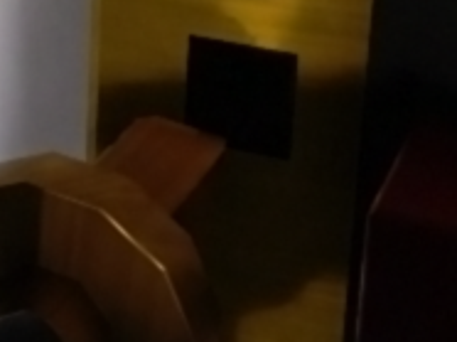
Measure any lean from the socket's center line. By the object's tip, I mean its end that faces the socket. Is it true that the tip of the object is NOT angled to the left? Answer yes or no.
yes
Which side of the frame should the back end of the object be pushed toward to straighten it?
Right
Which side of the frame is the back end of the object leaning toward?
Left
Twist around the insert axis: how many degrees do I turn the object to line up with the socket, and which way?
6°, counterclockwise
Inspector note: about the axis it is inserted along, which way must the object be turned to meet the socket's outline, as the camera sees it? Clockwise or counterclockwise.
counterclockwise
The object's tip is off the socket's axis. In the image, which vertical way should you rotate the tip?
Down
